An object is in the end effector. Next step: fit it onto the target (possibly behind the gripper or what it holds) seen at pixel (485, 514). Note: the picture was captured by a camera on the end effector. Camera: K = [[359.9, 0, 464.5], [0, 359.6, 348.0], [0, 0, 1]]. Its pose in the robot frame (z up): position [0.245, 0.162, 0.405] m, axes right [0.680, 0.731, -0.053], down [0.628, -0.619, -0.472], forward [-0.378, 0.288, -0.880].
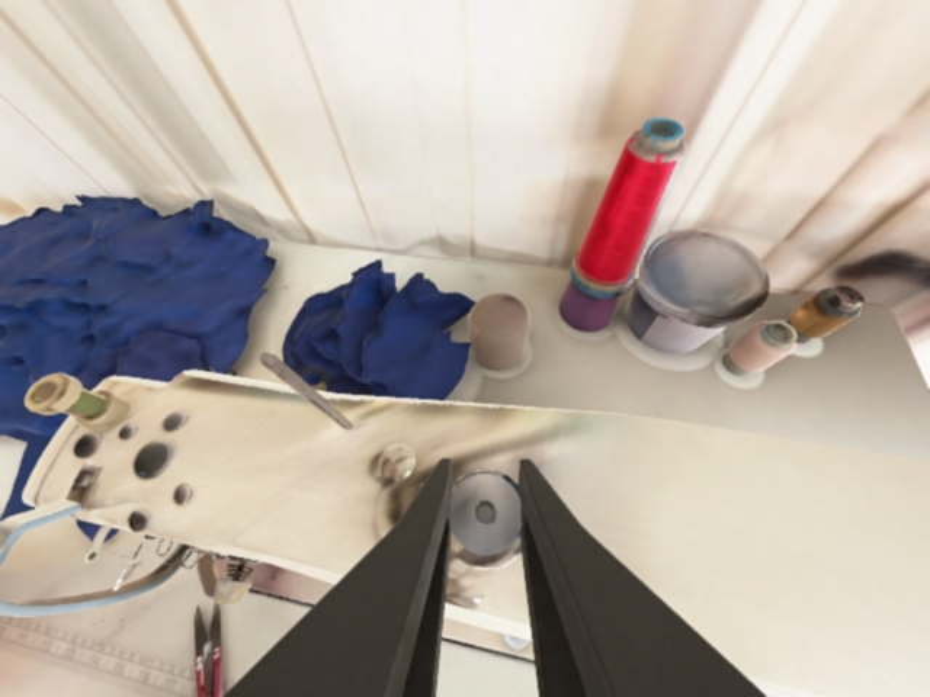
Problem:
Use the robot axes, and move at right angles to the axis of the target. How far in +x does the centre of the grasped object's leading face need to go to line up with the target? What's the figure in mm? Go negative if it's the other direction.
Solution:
0.0
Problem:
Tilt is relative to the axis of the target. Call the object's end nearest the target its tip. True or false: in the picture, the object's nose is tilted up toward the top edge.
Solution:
True
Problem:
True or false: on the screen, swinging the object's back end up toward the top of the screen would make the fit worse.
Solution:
False
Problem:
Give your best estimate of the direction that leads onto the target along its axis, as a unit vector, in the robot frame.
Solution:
[0.00, 0.00, -1.00]
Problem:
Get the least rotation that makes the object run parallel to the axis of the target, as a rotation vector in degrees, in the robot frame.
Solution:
[-7, -9, 0]
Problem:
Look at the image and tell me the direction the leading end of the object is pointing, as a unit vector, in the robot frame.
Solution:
[-0.16, 0.12, -0.98]
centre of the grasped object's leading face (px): [484, 508]
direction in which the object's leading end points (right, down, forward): [0.03, 0.29, 0.96]
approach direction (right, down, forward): [0.05, 0.47, 0.88]
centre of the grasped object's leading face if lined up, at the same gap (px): [485, 507]
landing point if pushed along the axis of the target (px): [485, 515]
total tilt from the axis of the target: 11°
